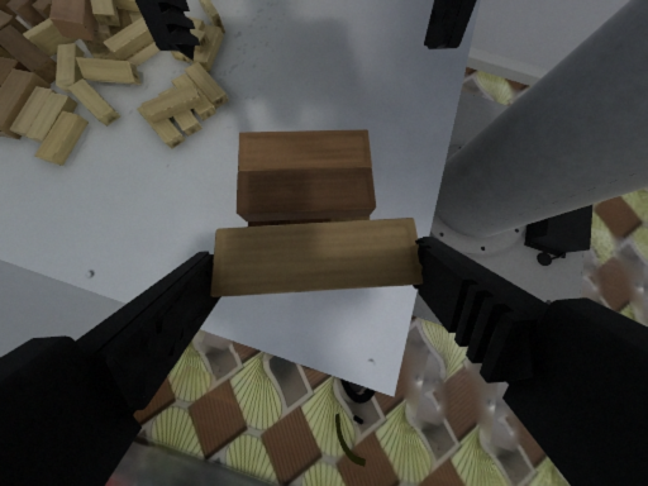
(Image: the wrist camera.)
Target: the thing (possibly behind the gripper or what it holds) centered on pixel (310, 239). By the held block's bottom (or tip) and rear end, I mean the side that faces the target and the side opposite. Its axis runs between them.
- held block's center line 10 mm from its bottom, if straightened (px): [318, 258]
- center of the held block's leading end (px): [318, 261]
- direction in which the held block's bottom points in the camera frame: [0.00, 0.26, 0.97]
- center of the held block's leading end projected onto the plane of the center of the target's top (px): [318, 266]
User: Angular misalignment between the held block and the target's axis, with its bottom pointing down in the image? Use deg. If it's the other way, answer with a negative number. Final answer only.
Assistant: 4
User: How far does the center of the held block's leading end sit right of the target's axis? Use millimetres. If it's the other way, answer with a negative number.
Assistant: 4.2
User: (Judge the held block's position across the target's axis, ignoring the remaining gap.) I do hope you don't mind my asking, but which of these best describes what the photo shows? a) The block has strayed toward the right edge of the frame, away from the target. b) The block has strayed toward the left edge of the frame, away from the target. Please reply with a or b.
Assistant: a
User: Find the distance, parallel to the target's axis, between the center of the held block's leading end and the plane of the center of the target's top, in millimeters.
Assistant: Can't tell exactly when looking along the axis: about 18 to 29 mm. A look from the side would help.
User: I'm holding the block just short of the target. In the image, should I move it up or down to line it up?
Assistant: up
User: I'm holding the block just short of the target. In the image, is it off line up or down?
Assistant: down
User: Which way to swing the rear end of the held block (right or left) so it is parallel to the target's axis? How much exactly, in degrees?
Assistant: 2° right
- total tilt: 4°
